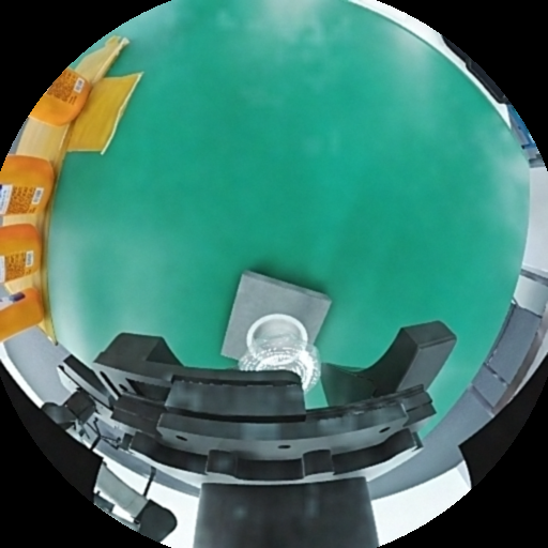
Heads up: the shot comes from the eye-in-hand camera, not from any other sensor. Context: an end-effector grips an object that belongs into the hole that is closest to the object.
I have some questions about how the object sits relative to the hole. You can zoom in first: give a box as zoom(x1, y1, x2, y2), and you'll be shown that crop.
zoom(220, 280, 330, 390)
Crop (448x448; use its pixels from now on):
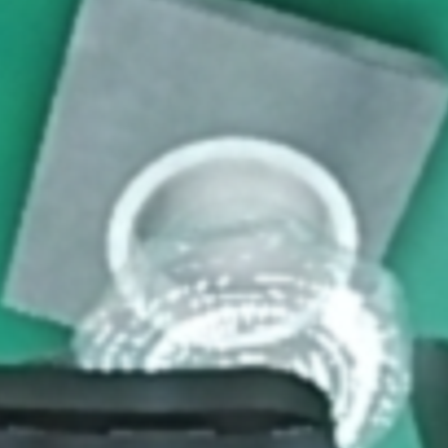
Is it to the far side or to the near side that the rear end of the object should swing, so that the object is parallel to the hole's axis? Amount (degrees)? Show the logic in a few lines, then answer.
If it were straight, the object would be seen about 33° from end-on
It's seen about 33° from end-on
Its rear end leans 33 - 33 = 0°
So: 0°
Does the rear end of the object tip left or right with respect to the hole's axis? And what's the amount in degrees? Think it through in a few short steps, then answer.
Leading end at (239,273)
30 mm back along its center line: (245,354)
If it were straight, that would be at (245,354)
The difference has a component of 0.2 px right
At about 5.13 px/mm, that's 0.2 / 5.13 = 0.0 mm
Its rear end leans asin(0.0 / 30) = 0° that way
So: 0°
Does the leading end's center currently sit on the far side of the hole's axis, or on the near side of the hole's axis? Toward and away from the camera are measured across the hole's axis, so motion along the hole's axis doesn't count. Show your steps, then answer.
Leading end at (239,273), hole at (232,251)
Gap along the axis ≈ 6.4 mm
Pushed straight in, it lands at (238,258)
Its miss has a component of 7.8 px to the far side
Scale that way ≈ 3.59 px/mm
Offset = 7.8 / 3.59 = 2.2 mm
So: Far side
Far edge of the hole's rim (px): (238,333)
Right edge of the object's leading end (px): (331,265)
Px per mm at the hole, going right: 4.3
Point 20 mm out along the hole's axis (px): (235,299)
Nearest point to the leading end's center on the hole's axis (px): (233,265)
